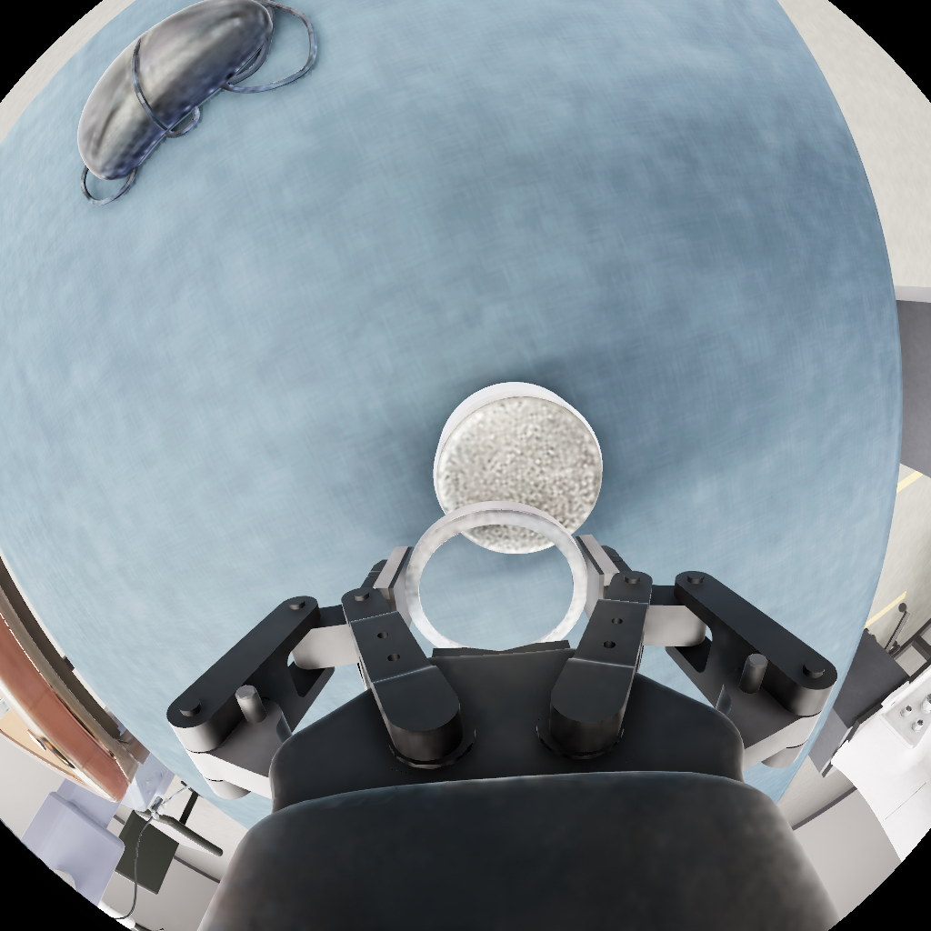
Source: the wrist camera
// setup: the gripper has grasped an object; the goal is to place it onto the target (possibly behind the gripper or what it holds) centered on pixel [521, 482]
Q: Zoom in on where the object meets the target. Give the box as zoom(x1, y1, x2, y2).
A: zoom(320, 300, 800, 780)
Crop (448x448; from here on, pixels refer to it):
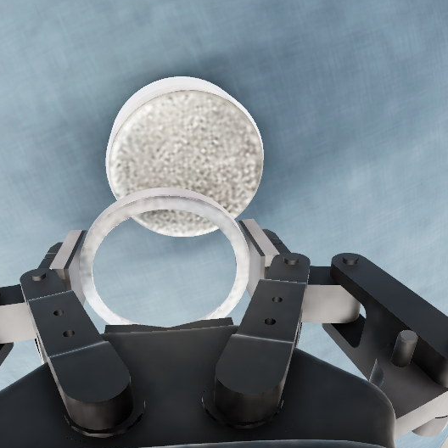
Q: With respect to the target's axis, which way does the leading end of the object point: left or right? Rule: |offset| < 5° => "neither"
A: neither
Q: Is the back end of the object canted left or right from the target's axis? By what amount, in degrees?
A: 0°
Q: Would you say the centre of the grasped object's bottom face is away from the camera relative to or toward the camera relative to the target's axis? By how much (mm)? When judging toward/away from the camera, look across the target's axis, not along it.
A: Away, 34 mm
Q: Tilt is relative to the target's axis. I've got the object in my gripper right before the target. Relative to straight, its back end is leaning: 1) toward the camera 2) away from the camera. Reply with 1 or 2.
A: 1
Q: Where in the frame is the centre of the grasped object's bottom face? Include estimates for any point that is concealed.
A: (164, 265)
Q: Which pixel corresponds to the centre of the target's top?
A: (188, 170)
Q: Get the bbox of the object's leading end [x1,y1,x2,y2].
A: [81, 187, 245, 328]
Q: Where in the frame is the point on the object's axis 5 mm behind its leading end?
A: (164, 272)
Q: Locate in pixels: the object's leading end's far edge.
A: (176, 327)
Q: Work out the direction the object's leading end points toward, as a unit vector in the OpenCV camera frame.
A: [0.03, -0.24, 0.97]
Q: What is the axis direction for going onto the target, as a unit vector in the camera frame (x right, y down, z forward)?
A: [0.01, -0.32, 0.95]
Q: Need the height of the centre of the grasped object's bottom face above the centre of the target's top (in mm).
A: 7 mm
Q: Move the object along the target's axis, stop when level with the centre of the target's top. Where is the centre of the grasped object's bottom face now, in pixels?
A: (163, 255)
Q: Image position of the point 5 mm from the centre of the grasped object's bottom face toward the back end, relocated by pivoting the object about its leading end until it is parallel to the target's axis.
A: (165, 273)
